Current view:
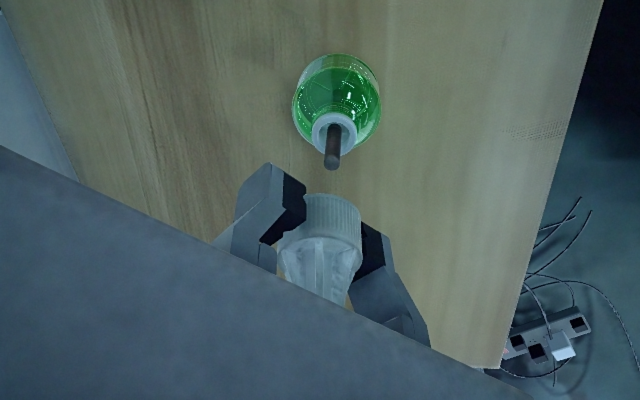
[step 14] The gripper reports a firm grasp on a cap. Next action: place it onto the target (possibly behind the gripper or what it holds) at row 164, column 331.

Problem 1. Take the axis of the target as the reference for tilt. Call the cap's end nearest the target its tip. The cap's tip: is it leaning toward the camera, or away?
toward
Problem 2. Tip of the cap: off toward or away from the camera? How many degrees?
Toward, 12°
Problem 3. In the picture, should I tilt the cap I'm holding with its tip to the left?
No
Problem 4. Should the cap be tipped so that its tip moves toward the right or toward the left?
Its tip should move toward the right.
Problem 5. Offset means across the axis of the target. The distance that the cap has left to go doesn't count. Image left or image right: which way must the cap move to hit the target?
Image right
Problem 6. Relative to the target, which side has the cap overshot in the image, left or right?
Left
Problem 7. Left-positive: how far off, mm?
2.6 mm
